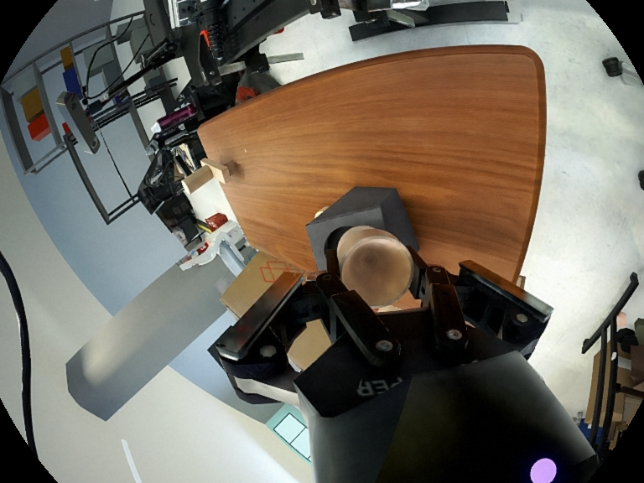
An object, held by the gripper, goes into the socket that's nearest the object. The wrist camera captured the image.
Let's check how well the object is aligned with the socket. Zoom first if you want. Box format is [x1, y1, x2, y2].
[280, 170, 430, 320]
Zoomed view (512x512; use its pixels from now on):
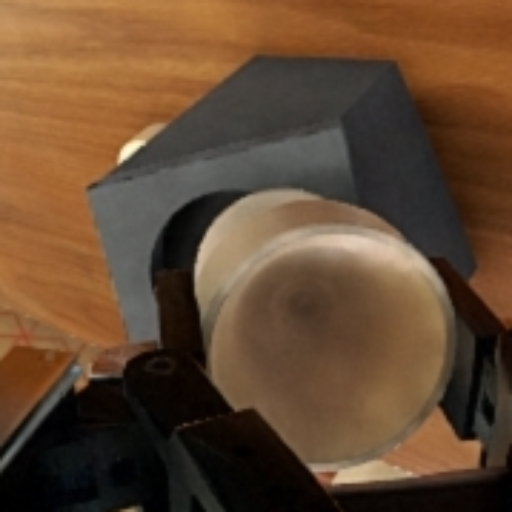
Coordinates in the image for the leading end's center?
(281, 272)
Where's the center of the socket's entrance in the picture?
(234, 274)
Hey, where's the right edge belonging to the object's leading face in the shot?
(364, 272)
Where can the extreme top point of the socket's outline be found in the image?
(236, 189)
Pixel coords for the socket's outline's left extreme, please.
(149, 270)
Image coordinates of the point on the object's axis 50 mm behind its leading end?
(322, 339)
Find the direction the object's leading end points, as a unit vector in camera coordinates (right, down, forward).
[0.01, -0.21, 0.98]
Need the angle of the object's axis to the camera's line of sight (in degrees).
17°
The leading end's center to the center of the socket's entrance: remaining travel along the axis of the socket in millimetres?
Hard to tell from this far: probably 4 to 27 mm. A closer look would help.
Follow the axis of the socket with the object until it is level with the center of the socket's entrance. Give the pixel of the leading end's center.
(282, 255)
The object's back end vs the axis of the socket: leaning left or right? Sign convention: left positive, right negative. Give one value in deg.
-10
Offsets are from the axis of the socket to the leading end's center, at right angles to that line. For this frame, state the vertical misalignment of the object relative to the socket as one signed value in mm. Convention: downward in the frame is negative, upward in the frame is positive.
+5.7 mm
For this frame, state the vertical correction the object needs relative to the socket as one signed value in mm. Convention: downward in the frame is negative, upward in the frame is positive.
-5.7 mm
